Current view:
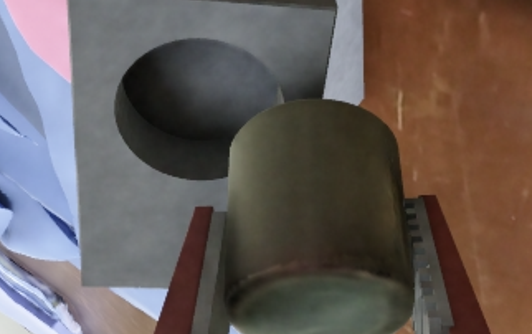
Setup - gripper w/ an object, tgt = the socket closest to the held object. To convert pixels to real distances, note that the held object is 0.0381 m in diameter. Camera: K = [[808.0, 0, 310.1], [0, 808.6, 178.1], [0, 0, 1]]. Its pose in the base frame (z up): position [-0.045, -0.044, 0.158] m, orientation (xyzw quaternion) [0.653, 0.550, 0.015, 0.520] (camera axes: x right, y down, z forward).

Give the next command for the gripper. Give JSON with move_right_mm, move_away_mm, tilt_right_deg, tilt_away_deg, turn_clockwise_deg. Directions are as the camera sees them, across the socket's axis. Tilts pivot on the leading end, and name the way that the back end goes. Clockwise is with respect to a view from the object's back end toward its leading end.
{"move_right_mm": -25.2, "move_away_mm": -6.3, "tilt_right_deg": 4, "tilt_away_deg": -15, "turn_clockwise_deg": 0}
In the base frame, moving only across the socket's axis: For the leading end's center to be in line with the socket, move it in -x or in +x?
-x
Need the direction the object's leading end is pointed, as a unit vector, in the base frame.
[-0.21, -0.54, -0.82]
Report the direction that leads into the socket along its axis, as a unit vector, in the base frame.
[0.00, -0.68, -0.73]
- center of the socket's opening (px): (200, 113)
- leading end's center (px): (314, 152)
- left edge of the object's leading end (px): (230, 153)
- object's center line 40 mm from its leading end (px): (319, 309)
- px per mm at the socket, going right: 4.4
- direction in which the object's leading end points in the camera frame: [-0.03, -0.79, 0.61]
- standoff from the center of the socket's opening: 9.5 mm
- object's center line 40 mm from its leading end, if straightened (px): (334, 277)
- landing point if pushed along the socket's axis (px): (310, 129)
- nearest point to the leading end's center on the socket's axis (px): (199, 137)
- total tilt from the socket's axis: 15.2°
